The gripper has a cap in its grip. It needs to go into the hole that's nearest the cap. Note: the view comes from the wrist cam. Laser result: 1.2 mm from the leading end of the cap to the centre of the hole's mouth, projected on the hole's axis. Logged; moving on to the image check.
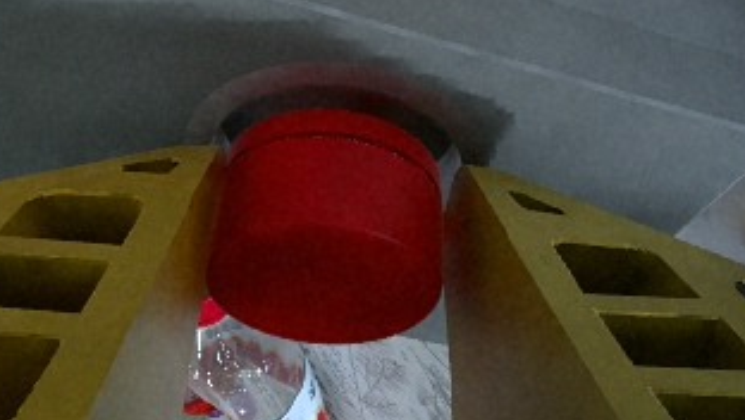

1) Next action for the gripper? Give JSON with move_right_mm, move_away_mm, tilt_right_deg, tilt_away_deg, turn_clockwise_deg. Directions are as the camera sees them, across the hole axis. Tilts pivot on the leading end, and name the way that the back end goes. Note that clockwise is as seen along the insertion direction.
{"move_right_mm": 0.2, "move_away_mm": -0.1, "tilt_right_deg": 0, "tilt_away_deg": 0, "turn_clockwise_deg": 0}
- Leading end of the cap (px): (330, 181)
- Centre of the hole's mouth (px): (332, 174)
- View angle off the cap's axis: 52.9 degrees
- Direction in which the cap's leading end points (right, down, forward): [0.06, -0.73, 0.68]
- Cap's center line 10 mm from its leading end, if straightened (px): (325, 244)
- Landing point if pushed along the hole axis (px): (331, 174)
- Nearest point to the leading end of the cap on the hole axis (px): (331, 181)
